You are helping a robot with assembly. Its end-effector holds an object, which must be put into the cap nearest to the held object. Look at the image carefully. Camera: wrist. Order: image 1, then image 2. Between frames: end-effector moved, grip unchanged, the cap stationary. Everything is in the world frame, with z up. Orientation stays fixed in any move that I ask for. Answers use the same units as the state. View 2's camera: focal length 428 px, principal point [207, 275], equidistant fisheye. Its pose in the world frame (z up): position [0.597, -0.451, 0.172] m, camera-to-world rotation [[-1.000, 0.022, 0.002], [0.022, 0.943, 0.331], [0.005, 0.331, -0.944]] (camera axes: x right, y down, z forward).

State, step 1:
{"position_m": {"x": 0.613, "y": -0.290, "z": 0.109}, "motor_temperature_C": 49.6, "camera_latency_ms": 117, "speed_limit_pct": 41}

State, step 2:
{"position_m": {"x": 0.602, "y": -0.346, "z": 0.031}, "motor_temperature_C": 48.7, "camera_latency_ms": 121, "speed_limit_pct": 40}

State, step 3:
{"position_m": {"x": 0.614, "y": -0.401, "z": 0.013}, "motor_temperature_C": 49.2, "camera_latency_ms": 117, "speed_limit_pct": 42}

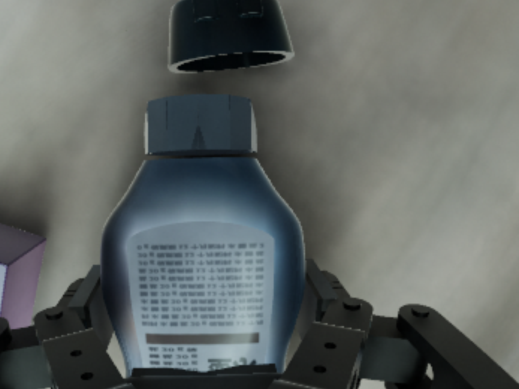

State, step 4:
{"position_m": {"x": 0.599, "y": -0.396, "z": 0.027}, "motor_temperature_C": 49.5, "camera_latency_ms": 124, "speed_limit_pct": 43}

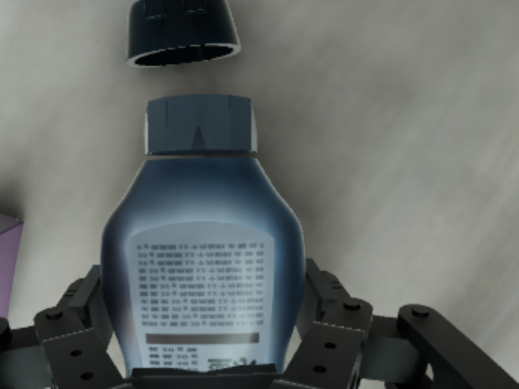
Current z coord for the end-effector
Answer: 0.027 m
